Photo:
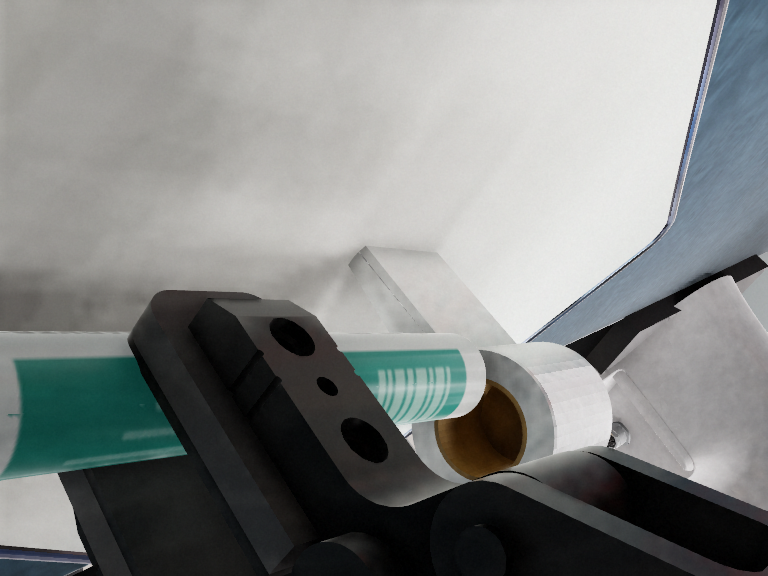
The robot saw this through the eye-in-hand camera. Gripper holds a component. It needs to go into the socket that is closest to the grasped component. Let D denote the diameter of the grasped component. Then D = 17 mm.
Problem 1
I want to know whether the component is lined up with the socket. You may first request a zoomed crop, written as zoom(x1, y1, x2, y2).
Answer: zoom(250, 196, 630, 576)
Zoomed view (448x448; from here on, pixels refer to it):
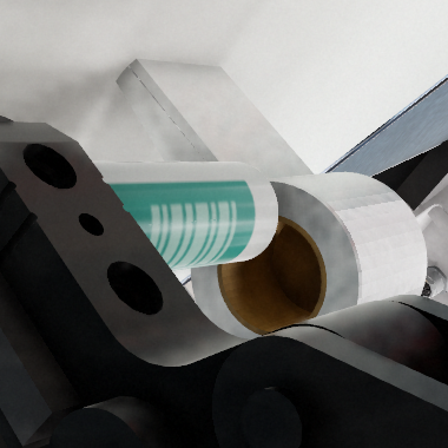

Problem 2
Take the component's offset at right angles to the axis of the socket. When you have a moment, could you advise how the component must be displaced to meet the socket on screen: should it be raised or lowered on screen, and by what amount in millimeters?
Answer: Lowered, 12.0 mm

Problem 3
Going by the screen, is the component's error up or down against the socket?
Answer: The error is up on the screen.

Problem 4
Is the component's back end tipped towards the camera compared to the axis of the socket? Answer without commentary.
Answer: no

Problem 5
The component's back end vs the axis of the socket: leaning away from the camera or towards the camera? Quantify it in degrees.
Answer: away, 3 deg

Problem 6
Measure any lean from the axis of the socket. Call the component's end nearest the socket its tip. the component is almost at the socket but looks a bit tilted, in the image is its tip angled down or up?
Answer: its tip is angled down.

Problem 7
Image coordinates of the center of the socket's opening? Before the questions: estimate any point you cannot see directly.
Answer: (270, 275)

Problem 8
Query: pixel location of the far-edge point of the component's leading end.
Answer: (197, 220)

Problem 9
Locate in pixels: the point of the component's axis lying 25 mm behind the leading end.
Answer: (145, 217)

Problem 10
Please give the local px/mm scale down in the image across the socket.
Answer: 5.8

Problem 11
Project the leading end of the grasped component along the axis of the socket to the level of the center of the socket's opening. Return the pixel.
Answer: (259, 207)

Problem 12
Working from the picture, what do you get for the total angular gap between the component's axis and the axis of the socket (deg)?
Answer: 4 deg

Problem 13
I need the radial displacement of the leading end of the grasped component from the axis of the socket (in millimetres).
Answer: 12.1 mm
